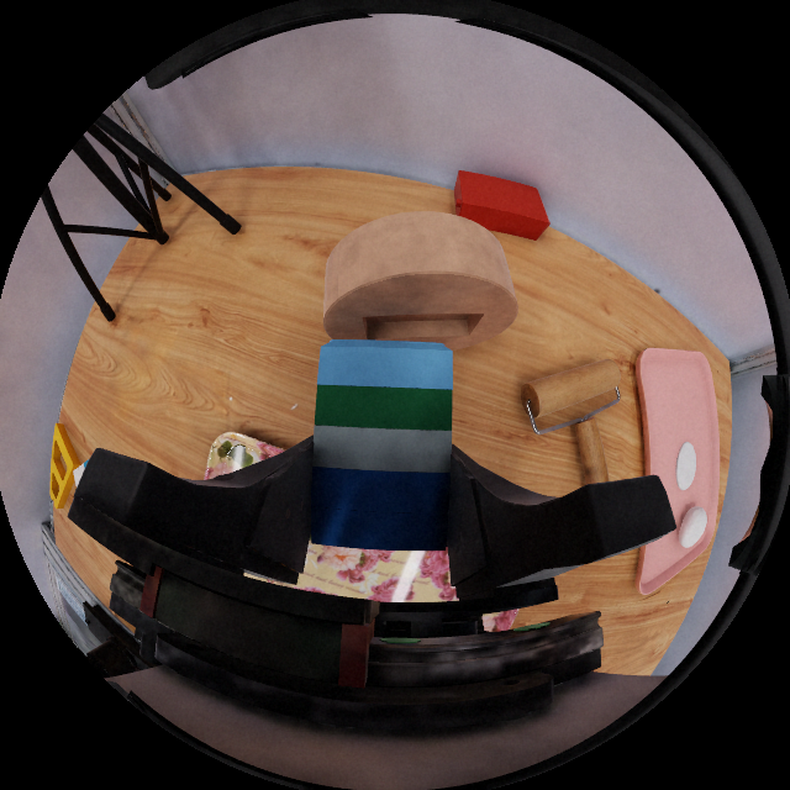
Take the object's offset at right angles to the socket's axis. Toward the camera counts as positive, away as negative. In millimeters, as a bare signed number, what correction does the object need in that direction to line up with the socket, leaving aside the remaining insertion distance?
-8
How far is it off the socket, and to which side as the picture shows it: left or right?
20 mm to the left
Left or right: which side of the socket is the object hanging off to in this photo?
left
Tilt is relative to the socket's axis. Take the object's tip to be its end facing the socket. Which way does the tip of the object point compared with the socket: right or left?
Right
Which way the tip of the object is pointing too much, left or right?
It points too much to the right.
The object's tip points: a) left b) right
b
